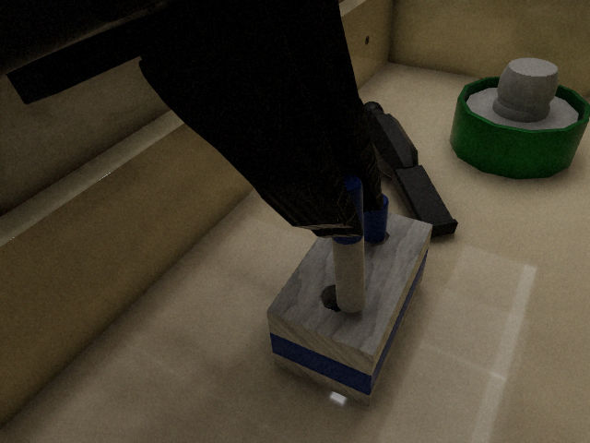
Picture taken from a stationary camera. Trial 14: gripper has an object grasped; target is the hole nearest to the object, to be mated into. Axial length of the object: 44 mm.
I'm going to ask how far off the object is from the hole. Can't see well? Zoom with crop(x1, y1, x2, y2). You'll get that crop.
crop(270, 210, 420, 360)
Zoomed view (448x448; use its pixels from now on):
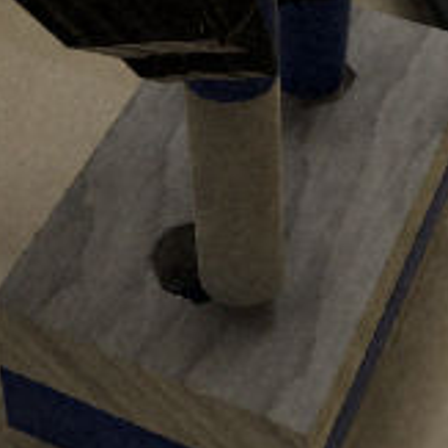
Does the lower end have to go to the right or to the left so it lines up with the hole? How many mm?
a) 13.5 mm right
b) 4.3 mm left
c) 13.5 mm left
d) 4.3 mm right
b
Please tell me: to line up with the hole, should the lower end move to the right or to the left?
left
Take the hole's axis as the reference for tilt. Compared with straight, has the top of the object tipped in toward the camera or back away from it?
It has tipped 4 degrees back away from the camera.
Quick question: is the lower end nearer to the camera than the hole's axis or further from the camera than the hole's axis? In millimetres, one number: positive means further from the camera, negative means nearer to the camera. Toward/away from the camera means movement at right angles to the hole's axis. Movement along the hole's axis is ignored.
-4.2
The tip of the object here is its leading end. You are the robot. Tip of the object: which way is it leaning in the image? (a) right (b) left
a
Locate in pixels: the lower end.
[241, 275]
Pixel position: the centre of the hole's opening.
[200, 259]
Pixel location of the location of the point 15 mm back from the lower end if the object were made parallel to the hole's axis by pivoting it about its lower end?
[245, 177]
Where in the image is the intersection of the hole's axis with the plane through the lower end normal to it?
[201, 242]
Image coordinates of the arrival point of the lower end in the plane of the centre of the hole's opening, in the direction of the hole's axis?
[240, 293]
